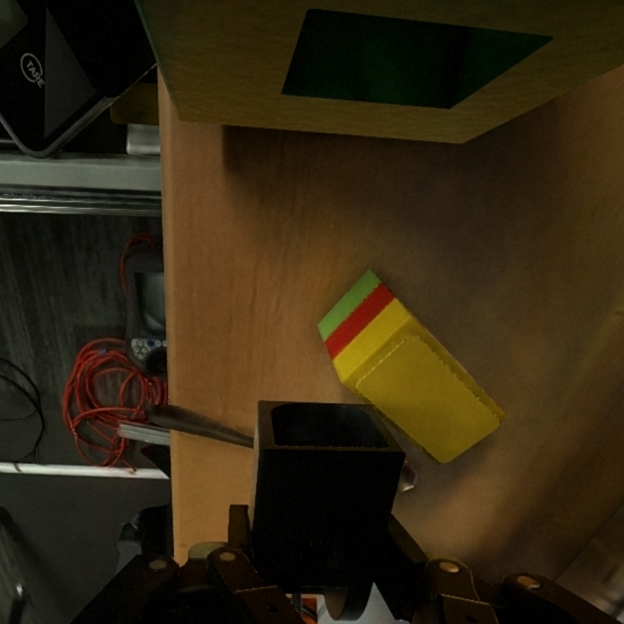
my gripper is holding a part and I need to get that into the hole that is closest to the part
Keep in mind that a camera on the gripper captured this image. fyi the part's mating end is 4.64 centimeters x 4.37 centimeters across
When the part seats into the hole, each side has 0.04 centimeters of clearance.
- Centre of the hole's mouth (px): (393,69)
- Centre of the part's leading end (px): (323,423)
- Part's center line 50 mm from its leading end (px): (304,545)
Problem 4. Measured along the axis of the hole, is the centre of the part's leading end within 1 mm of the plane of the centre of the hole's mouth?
No
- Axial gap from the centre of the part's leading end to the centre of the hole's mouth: 83.6 mm
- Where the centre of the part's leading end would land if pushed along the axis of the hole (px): (386,91)
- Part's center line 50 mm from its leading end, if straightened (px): (300,548)
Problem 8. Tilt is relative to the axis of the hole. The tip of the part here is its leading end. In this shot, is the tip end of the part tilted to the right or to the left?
It's tilted to the left.
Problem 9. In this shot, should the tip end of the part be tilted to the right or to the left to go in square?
It should be tilted to the right.
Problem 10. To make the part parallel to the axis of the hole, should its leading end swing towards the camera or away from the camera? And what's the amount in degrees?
Away, 3°
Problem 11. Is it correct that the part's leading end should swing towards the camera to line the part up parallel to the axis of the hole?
No
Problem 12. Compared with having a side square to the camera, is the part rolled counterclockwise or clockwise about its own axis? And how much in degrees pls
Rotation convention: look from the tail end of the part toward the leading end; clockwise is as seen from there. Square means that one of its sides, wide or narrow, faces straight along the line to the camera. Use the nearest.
Clockwise, 11°
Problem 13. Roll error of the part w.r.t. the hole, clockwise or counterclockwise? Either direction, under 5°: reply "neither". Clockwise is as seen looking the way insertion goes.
neither
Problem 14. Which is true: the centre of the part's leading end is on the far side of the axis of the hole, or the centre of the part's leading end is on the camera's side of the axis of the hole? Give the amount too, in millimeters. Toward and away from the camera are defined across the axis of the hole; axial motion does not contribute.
Far side, 14.3 mm
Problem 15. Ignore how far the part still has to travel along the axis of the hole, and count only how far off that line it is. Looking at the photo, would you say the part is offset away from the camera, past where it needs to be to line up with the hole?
Yes
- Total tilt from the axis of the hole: 3°
